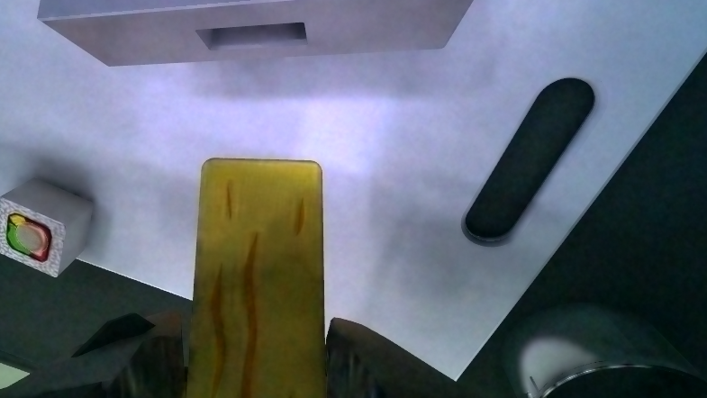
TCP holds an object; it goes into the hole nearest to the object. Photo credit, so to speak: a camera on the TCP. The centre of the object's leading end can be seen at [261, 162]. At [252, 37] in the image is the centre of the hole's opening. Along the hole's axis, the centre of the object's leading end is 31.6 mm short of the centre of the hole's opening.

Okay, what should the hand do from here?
Swing the object's tail end 2 degrees away from the camera, pivoting on its leading end. Twist it 14 degrees counterclockwise, as seen from its tail end. Shift the object 3.3 mm left and 1.9 mm away from the camera. Then push it straight in.
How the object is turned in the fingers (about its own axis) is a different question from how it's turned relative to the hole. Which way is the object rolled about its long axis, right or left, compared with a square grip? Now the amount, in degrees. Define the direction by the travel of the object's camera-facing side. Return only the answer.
5 degrees right
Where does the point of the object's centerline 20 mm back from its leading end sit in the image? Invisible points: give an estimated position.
[259, 255]
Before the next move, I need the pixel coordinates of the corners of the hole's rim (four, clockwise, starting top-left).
[194, 29], [304, 22], [308, 44], [209, 50]
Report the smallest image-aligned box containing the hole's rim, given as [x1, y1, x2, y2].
[194, 22, 308, 50]
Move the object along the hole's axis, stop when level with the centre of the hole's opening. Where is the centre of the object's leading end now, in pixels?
[266, 34]
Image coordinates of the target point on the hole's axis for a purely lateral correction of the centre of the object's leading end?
[247, 163]
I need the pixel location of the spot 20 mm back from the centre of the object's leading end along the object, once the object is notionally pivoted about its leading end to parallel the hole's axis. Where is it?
[258, 255]
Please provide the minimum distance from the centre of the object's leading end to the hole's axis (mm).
3.8
